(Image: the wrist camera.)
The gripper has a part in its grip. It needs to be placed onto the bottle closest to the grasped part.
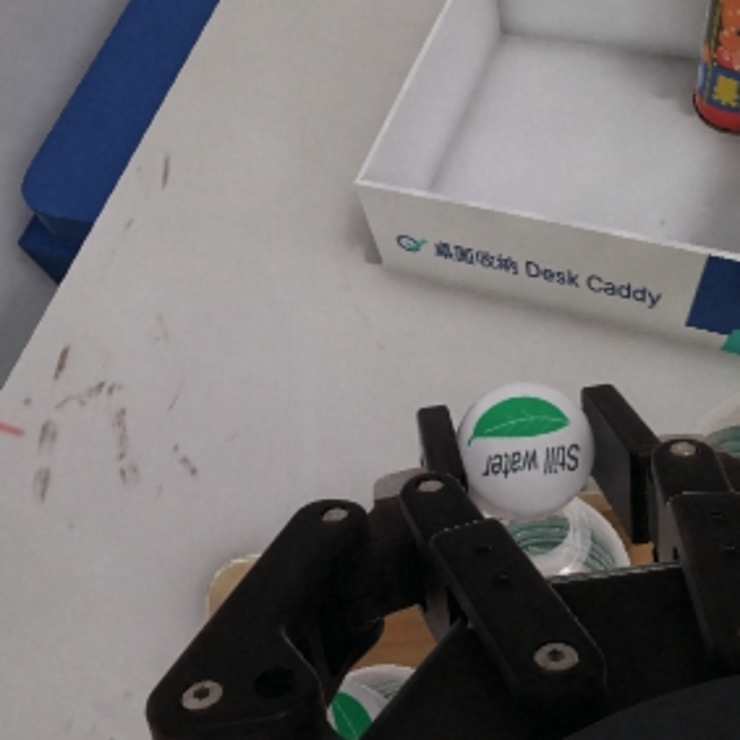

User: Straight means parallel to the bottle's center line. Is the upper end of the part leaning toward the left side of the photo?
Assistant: No
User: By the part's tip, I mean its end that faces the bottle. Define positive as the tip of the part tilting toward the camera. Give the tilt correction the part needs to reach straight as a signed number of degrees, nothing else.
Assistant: 14
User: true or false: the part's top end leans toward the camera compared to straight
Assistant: true
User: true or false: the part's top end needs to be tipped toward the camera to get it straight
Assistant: false
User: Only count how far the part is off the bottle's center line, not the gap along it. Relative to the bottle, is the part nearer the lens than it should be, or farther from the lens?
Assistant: Farther
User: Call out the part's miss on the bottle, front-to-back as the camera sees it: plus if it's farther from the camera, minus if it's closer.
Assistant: +4.4 mm
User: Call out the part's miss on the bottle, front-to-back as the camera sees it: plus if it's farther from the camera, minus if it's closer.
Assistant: +4.4 mm
